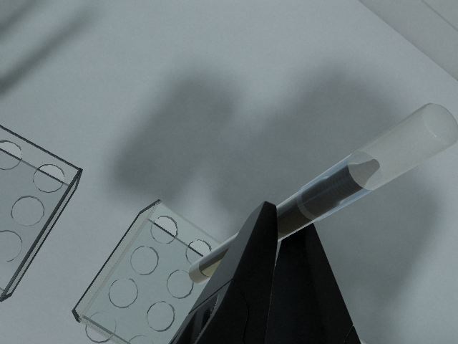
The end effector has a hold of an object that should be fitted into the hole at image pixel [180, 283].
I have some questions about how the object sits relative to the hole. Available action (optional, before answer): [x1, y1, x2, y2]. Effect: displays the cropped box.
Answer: [140, 210, 240, 310]
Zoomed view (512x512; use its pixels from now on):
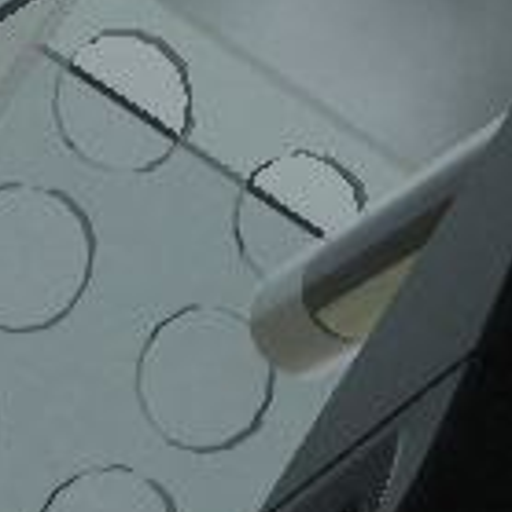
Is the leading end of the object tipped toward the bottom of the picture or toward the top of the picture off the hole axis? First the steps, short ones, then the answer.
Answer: Leading end at (296,324)
20 mm back along its center line: (392,265)
If it were straight, that would be at (370,323)
The difference has a component of 59.0 px toward the top of the picture
At about 13.34 px/mm, that's 59.0 / 13.34 = 4.4 mm
Its back end leans asin(4.4 / 20) = 13° that way, so its leading end points toward the bottom of the picture
So: down
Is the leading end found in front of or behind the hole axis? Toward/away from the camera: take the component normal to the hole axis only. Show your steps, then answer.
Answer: Leading end at (296,324), hole at (208,377)
Gap along the axis ≈ 5.4 mm
Pushed straight in, it lands at (278,324)
Its miss has a component of 67.7 px away from the viewer
Scale that way ≈ 11.42 px/mm
Offset = 67.7 / 11.42 = 5.9 mm
So: behind
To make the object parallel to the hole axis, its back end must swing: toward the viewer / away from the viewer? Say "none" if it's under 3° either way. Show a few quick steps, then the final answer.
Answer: Leading end at (296,324)
20 mm back along its center line: (392,265)
If it were straight, that would be at (370,323)
The difference has a component of 22.2 px away from the viewer
At about 12.5 px/mm, that's 22.2 / 12.5 = 1.8 mm
Its back end leans asin(1.8 / 20) = 5° that way, so its leading end points toward the viewer
So: toward
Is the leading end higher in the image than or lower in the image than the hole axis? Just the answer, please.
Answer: higher
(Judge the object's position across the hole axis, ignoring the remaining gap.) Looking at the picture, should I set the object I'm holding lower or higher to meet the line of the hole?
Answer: lower
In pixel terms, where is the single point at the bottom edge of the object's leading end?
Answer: (298,382)
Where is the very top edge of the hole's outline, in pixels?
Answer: (211,306)
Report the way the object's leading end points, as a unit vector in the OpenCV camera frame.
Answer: [-0.42, 0.41, 0.81]
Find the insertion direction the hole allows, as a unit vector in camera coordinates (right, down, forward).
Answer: [-0.34, 0.21, 0.92]
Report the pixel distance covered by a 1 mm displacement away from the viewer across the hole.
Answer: 11.6
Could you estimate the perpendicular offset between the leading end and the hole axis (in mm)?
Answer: 7.5 mm
